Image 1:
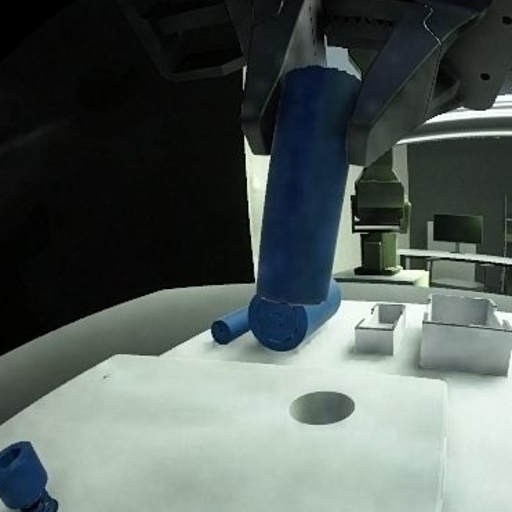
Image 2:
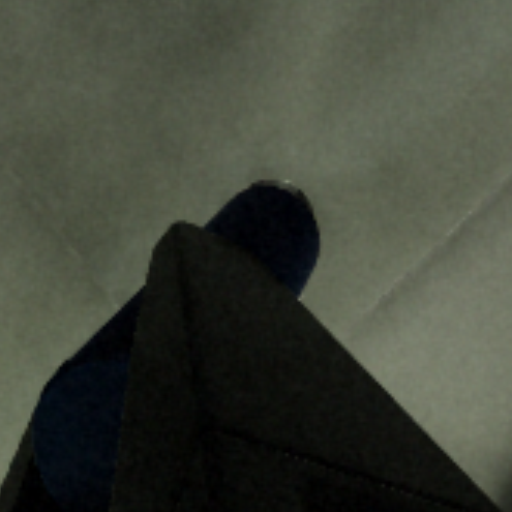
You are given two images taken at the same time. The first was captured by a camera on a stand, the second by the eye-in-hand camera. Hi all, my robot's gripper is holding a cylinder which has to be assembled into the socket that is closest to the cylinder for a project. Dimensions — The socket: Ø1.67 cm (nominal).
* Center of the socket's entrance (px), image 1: (321, 406)
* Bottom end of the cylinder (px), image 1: (291, 295)
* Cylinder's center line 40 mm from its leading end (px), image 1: (317, 116)
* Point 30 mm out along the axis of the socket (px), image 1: (313, 286)
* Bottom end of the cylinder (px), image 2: (268, 237)
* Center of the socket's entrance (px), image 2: (271, 225)
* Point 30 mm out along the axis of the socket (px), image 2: (249, 269)
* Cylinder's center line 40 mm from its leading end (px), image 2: (158, 388)
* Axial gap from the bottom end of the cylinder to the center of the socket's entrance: 28.4 mm
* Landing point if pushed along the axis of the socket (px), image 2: (285, 202)
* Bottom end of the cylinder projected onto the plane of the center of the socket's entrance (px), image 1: (302, 406)
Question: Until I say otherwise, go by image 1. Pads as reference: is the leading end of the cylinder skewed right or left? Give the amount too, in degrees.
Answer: Right, 2°
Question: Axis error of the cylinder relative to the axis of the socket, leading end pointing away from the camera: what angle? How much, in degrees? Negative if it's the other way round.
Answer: 5
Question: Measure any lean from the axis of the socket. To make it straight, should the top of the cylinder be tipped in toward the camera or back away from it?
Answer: It should be tipped 5 degrees back away from the camera.
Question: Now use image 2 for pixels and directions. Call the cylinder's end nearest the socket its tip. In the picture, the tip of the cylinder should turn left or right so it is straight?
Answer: left
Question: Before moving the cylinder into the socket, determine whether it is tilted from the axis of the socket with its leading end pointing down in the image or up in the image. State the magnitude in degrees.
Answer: Up, 8°
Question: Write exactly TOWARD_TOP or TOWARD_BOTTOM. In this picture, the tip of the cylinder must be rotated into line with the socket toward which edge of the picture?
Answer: TOWARD_BOTTOM
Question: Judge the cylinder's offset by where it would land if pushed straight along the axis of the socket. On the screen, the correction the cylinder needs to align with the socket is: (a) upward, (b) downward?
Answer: (b) downward
